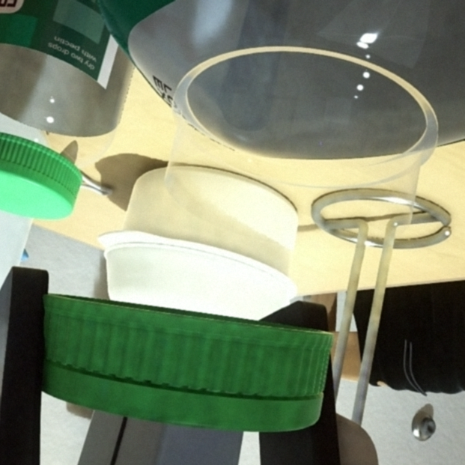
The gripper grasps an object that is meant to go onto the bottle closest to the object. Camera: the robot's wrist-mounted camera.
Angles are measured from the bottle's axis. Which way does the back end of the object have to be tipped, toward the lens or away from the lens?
Toward the lens
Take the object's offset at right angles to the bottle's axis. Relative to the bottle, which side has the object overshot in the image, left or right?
Left
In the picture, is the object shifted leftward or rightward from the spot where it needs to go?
It's shifted leftward.
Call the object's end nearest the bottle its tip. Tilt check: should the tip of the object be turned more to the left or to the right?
right
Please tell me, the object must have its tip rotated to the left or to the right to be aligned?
To the right.
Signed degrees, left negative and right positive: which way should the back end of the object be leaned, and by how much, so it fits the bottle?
-5°
